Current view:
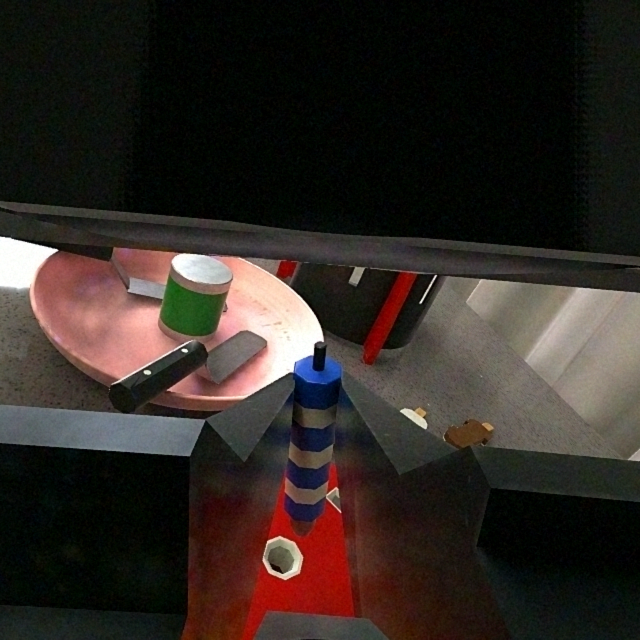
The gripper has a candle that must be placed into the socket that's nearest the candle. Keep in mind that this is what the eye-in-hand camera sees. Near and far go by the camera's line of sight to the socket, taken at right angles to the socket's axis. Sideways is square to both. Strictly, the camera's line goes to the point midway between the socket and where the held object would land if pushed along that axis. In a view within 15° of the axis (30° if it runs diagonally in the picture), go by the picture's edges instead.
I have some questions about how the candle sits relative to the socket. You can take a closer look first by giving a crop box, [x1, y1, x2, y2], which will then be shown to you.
[170, 440, 370, 640]
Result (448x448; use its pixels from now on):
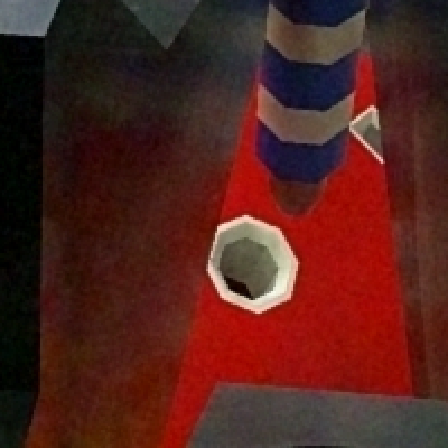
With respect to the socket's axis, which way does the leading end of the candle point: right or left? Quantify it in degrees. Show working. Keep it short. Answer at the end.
Leading end at [295, 199]
30 mm back along its center line: [311, 43]
If it were straight, that would be at [375, 56]
The difference has a component of 62.7 px left
At about 8.12 px/mm, that's 62.7 / 8.12 = 7.7 mm
Its back end leans asin(7.7 / 30) = 15° that way, so its leading end points right
Answer: right, 15 degrees
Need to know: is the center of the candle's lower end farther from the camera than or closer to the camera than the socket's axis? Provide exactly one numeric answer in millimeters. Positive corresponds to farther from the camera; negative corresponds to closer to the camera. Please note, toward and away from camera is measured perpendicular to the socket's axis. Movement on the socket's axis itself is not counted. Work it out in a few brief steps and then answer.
Leading end at [295, 199], socket at [251, 262]
Gap along the axis ≈ 19.9 mm
Pushed straight in, it lands at [250, 279]
Its miss has a component of 15.3 px closer to the camera
Scale that way ≈ 6.11 px/mm
Offset = 15.3 / 6.11 = 2.5 mm
Answer: -2.5
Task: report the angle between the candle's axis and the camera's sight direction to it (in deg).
36 degrees
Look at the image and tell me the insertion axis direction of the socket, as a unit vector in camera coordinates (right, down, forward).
[-0.35, 0.81, 0.47]
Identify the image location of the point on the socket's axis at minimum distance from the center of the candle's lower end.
[296, 182]
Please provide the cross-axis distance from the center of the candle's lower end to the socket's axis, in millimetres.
2.7 mm
